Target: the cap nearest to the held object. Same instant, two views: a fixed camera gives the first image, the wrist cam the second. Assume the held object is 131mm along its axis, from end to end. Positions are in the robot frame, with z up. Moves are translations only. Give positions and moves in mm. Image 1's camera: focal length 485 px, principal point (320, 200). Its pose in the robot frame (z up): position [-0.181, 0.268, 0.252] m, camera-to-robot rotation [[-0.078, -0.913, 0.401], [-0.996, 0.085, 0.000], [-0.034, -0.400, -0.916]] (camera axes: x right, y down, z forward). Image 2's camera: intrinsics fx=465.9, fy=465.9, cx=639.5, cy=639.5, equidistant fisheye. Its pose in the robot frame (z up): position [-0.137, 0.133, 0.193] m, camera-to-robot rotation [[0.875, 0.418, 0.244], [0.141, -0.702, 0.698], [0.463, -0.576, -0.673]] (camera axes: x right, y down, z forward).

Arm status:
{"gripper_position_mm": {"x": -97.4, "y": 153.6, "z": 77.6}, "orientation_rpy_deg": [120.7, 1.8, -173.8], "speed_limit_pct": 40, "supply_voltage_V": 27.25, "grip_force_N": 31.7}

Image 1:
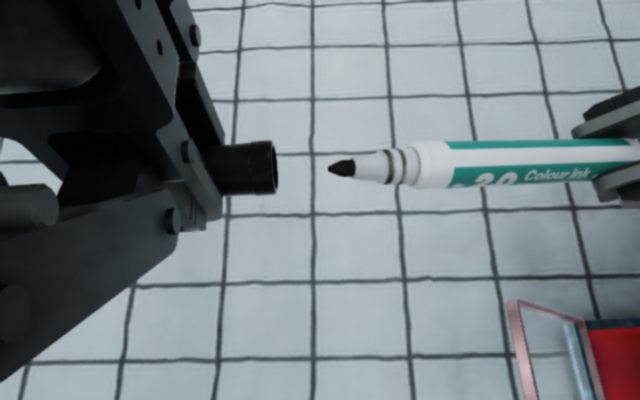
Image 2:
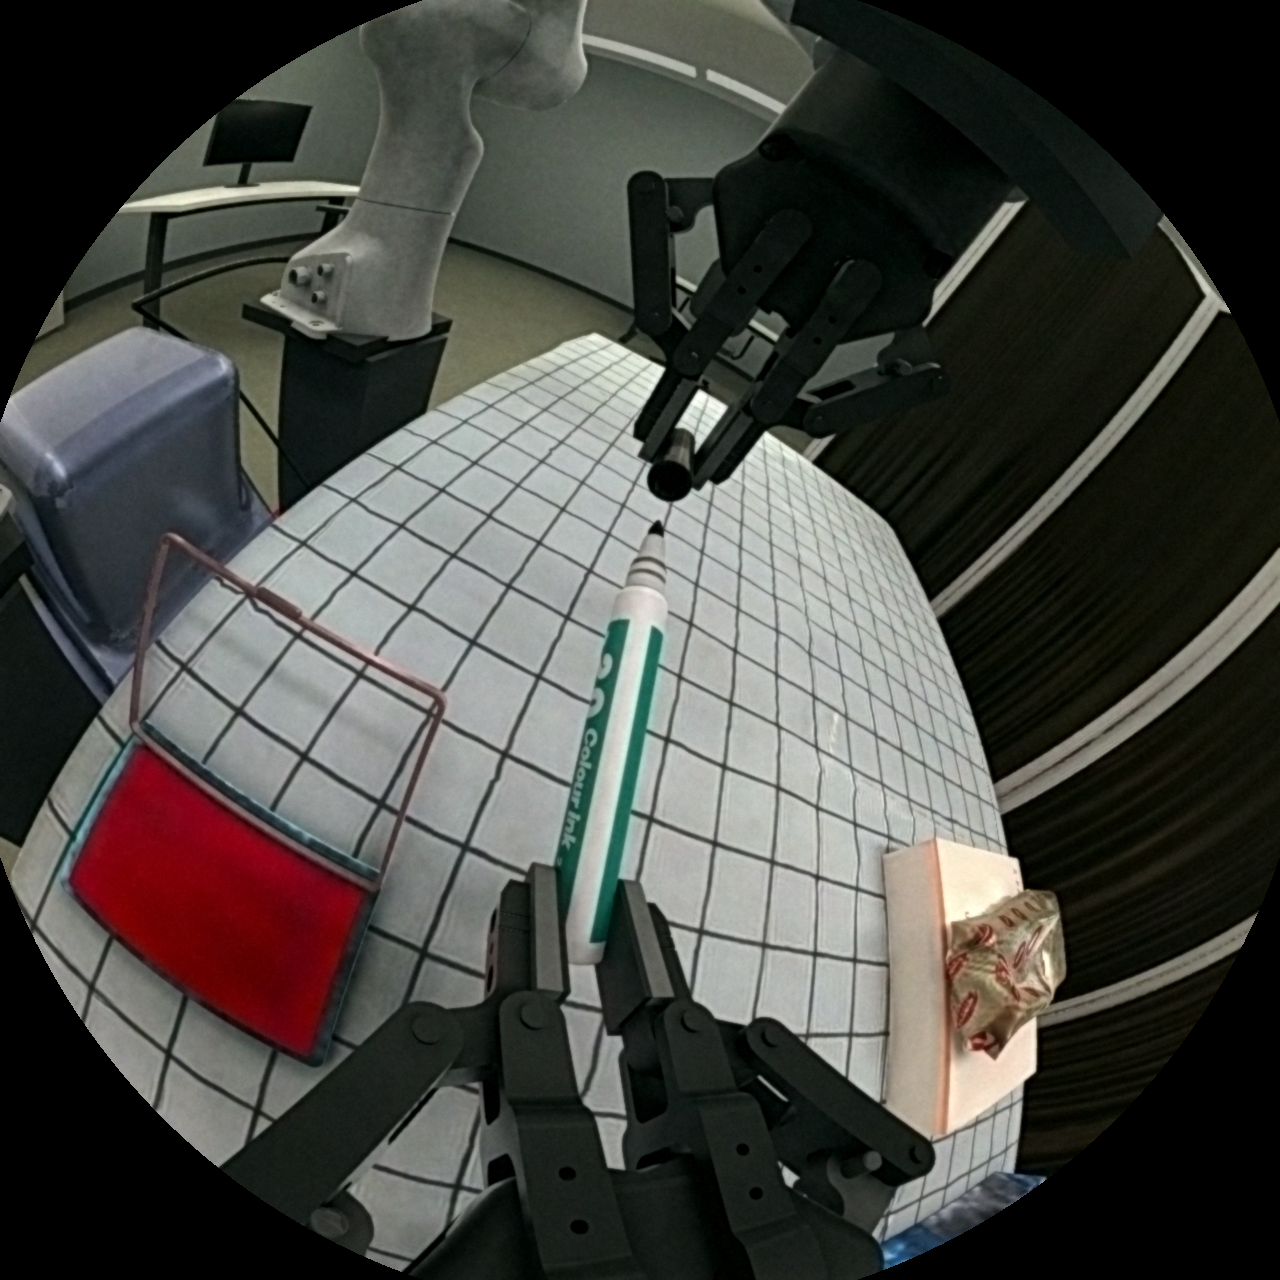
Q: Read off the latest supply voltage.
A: 27.25 V
